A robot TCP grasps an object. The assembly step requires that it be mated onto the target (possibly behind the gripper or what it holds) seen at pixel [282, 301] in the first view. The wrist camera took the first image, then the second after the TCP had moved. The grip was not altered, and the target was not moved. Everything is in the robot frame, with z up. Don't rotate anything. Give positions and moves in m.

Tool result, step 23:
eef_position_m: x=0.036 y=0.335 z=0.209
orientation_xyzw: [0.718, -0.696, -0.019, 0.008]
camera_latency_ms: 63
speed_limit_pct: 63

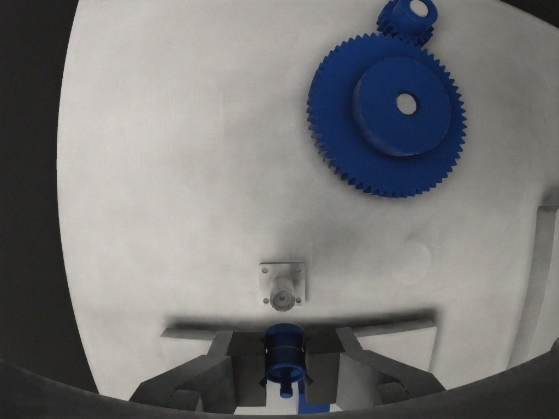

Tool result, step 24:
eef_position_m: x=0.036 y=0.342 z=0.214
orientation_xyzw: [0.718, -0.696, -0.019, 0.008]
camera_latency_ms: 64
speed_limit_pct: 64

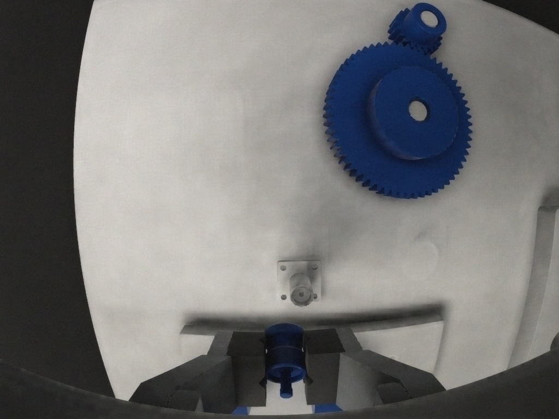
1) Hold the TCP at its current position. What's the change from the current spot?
x=0.000 y=0.000 z=0.000
